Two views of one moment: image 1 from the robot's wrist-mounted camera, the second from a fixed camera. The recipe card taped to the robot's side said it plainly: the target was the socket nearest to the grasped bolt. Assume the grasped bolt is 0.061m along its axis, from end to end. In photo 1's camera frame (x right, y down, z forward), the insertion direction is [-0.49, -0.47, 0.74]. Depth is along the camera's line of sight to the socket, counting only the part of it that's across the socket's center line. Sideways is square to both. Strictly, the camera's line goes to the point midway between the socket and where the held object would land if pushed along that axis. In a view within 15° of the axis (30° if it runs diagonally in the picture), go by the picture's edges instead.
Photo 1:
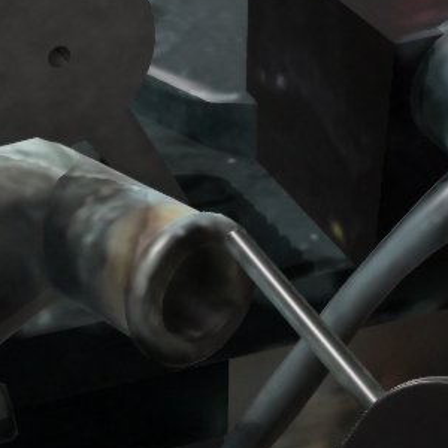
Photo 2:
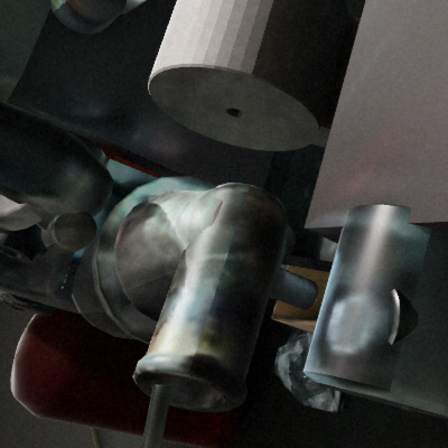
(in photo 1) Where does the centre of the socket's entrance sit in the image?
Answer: (59, 56)
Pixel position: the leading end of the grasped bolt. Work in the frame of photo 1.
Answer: (233, 237)
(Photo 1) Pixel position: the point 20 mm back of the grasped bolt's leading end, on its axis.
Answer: (298, 313)
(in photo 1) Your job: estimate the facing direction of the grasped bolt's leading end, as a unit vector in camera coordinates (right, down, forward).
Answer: [-0.50, -0.54, 0.67]
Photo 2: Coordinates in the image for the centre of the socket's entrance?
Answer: (235, 113)
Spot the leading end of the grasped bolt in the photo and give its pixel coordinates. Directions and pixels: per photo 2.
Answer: (163, 384)
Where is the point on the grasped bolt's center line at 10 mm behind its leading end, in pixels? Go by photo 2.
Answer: (154, 430)
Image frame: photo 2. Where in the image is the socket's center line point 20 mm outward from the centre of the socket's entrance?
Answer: (215, 180)
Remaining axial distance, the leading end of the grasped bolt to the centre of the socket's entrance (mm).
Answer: 71.7 mm
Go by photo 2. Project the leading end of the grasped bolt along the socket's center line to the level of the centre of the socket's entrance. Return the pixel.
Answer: (242, 114)
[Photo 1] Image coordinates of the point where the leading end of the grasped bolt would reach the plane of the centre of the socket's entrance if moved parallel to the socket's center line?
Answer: (64, 61)
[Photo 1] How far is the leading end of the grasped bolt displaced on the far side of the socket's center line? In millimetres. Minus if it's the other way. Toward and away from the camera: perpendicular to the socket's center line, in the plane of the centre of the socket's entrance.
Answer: 1.8
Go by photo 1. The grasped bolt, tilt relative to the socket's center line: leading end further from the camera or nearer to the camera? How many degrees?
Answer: Nearer, 5°
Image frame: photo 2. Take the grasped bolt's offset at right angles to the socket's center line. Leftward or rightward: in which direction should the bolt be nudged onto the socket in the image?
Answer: Leftward
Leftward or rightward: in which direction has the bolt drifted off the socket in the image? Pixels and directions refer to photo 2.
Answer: Rightward
